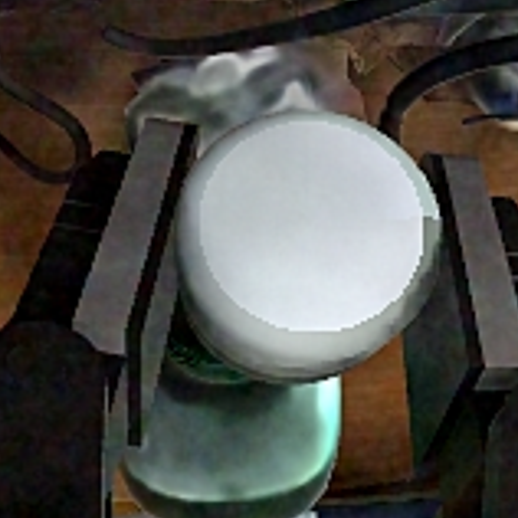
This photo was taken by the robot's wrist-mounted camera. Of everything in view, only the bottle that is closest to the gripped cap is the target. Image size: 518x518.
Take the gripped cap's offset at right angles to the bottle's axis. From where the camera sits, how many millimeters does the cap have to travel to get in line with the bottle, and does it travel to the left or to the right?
9.0 mm, to the left
